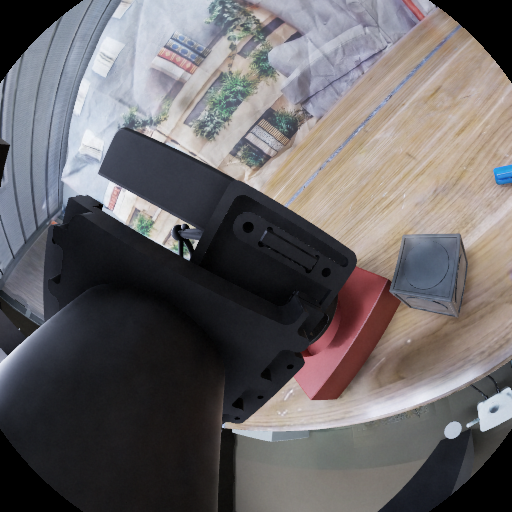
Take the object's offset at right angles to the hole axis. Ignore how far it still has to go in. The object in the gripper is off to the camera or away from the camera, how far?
To the camera, 22.8 mm.
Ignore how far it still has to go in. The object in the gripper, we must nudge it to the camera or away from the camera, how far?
Away from the camera, 22.8 mm.
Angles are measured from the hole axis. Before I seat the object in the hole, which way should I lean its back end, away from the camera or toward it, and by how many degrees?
Toward the camera, by 6 degrees.
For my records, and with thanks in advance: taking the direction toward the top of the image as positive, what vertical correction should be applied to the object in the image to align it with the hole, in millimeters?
-10.5 mm
